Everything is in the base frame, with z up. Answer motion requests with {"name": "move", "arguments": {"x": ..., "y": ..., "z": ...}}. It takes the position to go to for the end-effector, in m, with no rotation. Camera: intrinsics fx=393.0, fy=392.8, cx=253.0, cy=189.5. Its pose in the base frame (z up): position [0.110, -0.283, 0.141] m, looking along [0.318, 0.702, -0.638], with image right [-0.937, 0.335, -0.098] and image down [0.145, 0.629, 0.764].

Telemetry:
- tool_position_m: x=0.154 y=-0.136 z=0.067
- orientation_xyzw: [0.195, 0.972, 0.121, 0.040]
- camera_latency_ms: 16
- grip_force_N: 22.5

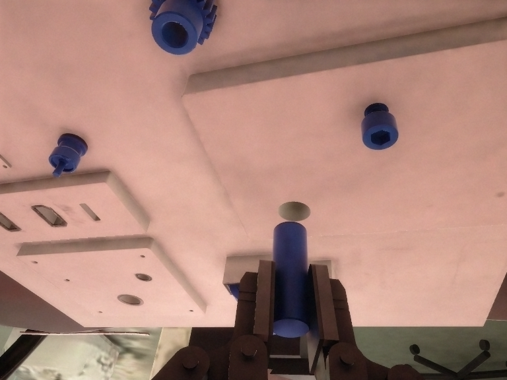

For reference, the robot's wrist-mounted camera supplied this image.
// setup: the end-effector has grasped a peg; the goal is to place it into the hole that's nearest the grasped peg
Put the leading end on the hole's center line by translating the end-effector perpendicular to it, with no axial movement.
{"name": "move", "arguments": {"x": 0.155, "y": -0.128, "z": 0.067}}
